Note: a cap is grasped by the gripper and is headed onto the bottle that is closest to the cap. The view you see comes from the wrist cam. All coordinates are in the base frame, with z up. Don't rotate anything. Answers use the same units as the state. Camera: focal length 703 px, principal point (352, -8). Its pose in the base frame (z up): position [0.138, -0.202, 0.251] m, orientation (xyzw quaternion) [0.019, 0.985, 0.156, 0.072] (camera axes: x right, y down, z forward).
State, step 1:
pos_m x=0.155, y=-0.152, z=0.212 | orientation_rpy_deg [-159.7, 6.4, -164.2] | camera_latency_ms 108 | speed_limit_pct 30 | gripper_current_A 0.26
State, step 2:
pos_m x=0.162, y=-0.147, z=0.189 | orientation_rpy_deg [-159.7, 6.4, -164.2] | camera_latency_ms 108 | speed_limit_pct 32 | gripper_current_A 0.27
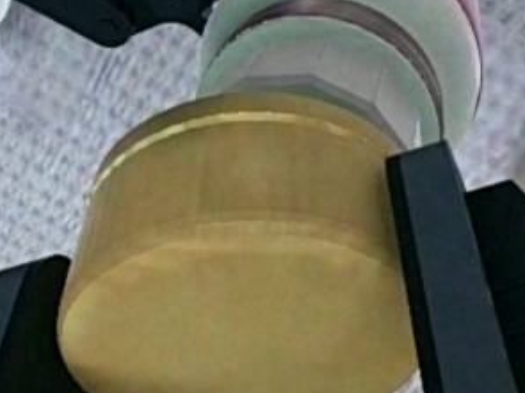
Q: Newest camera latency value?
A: 108 ms
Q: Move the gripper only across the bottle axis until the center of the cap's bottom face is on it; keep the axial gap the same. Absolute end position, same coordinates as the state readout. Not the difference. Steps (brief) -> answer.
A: Now at x=0.162, y=-0.147, z=0.189
Move by x=-0.003, y=0.002, z=0.000
x: 0.162 - 0.003 = 0.159
y: -0.147 + 0.002 = -0.145
z: 0.189 + 0.000 = 0.189
Final answer: x=0.159, y=-0.145, z=0.189
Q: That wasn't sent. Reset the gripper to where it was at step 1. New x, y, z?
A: x=0.155, y=-0.152, z=0.212
